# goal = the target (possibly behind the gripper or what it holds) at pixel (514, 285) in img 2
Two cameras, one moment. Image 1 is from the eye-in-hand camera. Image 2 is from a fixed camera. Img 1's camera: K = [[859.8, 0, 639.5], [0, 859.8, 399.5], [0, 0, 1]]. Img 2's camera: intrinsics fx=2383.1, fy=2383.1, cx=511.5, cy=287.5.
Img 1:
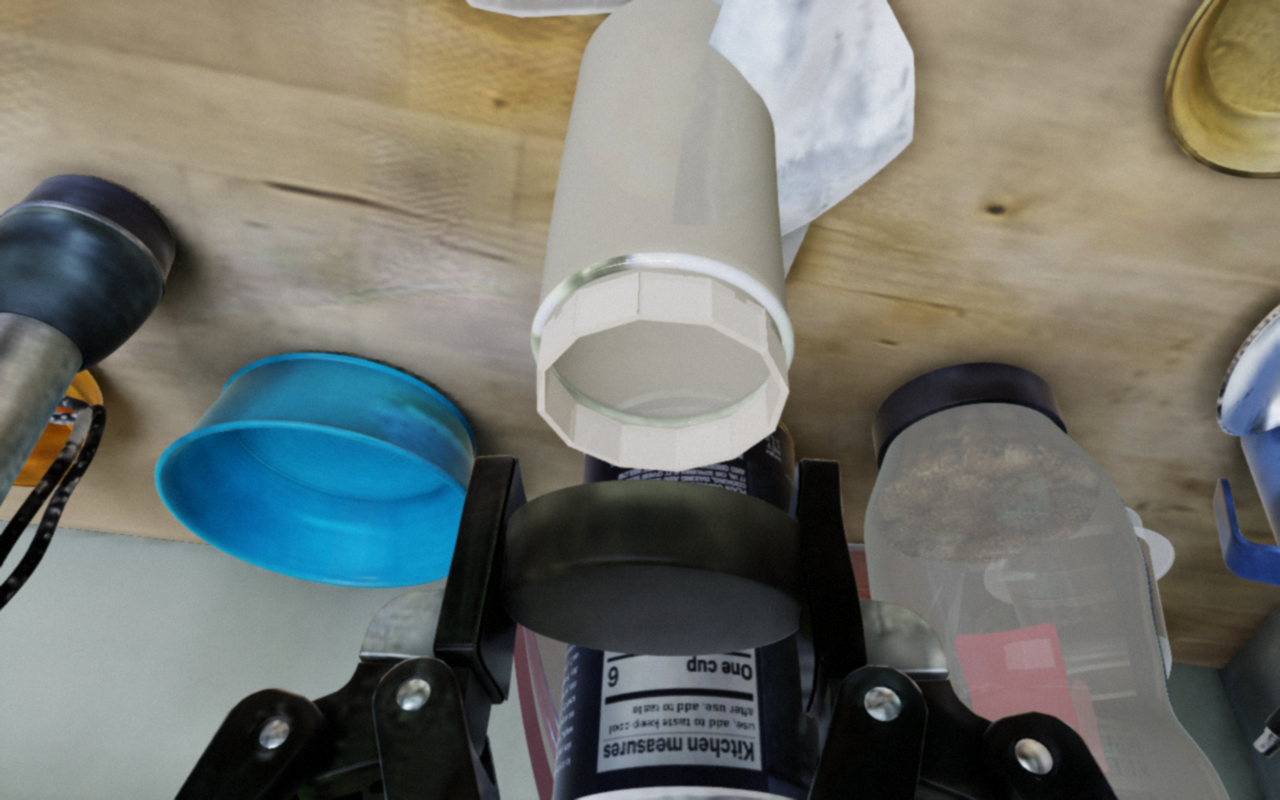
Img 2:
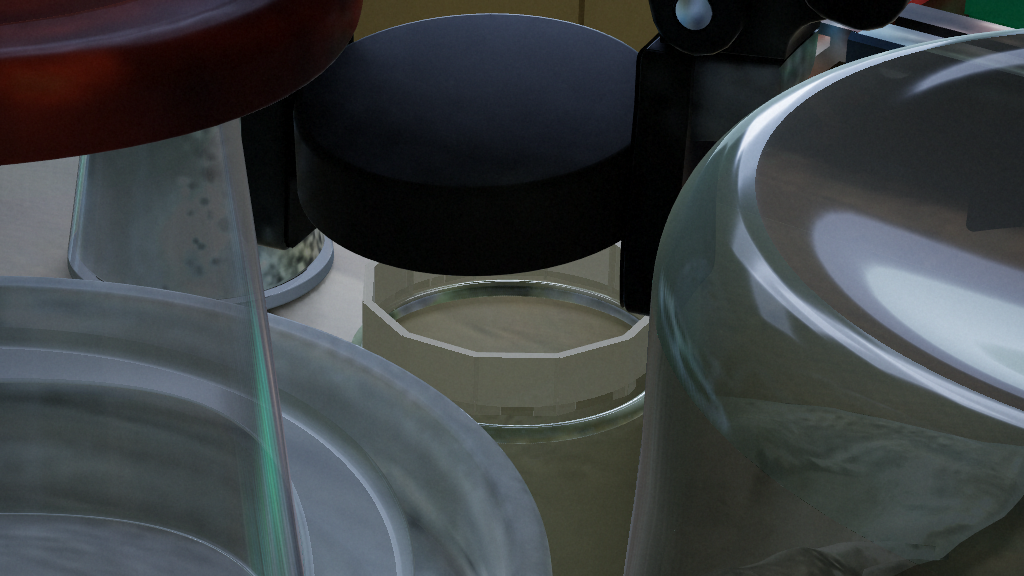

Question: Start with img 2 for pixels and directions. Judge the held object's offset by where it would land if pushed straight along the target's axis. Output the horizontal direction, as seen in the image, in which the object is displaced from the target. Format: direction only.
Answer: left

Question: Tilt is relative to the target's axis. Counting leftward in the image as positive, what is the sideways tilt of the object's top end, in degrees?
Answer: 3°

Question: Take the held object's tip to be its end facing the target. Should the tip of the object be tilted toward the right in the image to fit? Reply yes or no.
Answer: no

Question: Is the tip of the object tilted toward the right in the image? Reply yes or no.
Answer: yes

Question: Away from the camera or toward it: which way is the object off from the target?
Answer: toward

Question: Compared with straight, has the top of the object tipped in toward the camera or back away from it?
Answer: It has tipped 7 degrees in toward the camera.

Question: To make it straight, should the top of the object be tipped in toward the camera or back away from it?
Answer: It should be tipped 7 degrees back away from the camera.
